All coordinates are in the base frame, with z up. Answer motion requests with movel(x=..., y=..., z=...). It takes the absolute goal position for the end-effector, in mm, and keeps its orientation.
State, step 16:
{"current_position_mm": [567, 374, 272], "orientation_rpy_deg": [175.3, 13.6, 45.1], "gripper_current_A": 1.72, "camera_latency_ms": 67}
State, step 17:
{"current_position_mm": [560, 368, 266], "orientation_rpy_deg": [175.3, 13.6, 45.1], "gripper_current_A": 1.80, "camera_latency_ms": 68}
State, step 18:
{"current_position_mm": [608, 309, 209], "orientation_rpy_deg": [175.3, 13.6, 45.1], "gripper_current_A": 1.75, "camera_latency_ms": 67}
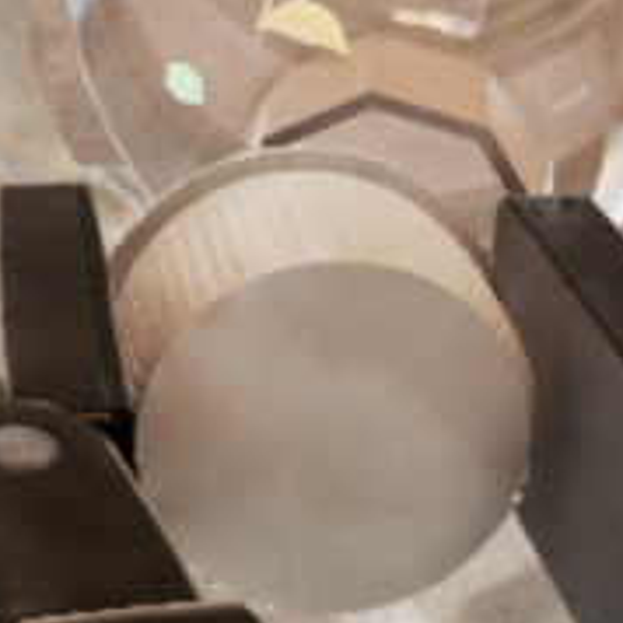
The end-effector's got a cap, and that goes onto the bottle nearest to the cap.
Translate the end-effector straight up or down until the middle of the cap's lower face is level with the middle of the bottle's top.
movel(x=608, y=309, z=197)
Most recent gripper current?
1.75 A
